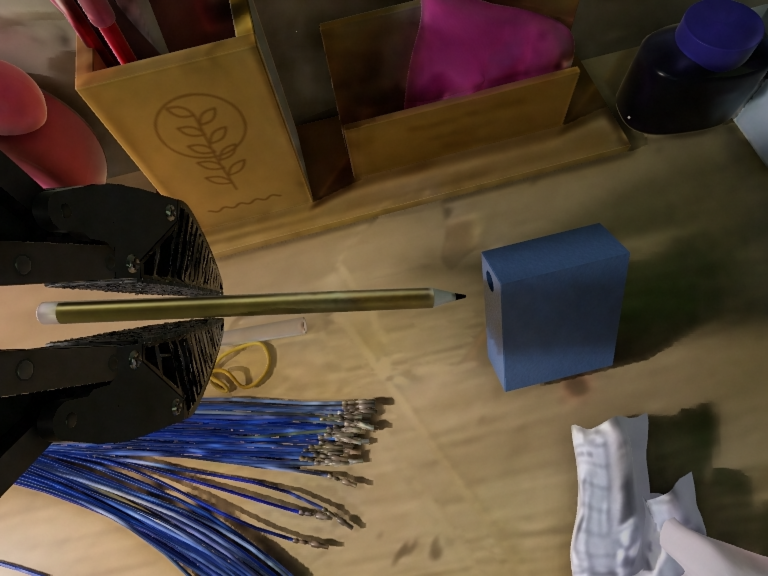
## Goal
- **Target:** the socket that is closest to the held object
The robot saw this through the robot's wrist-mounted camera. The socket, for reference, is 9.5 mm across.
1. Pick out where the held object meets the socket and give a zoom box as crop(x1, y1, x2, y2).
crop(370, 220, 500, 350)
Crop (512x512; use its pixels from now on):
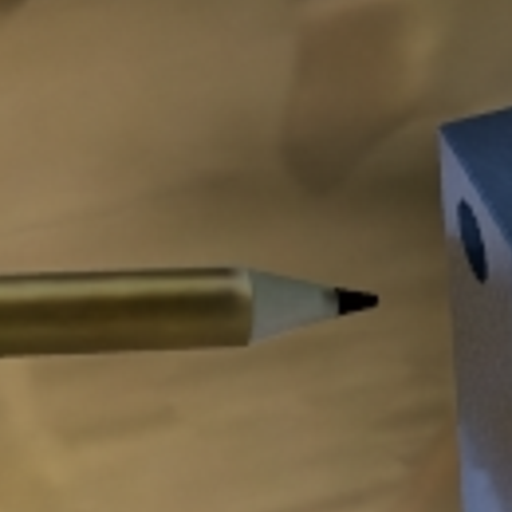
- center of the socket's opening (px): [472, 241]
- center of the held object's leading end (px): [380, 300]
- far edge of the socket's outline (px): [462, 244]
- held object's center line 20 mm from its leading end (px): [191, 308]
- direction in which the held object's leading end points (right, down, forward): [0.99, -0.04, 0.11]
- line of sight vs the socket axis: 76.8°
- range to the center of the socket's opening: 21.7 cm
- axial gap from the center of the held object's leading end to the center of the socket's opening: 0.0120 m
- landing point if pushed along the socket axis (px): [490, 273]
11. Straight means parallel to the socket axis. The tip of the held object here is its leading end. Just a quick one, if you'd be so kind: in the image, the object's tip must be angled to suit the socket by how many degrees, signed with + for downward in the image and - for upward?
-11.3°
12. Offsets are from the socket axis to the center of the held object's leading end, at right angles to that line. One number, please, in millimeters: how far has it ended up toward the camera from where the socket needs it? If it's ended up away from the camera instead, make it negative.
+4.5 mm
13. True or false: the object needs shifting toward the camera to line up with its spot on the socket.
False
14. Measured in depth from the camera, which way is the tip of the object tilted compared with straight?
Away from the camera
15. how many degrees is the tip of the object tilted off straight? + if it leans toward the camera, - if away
-5.5°
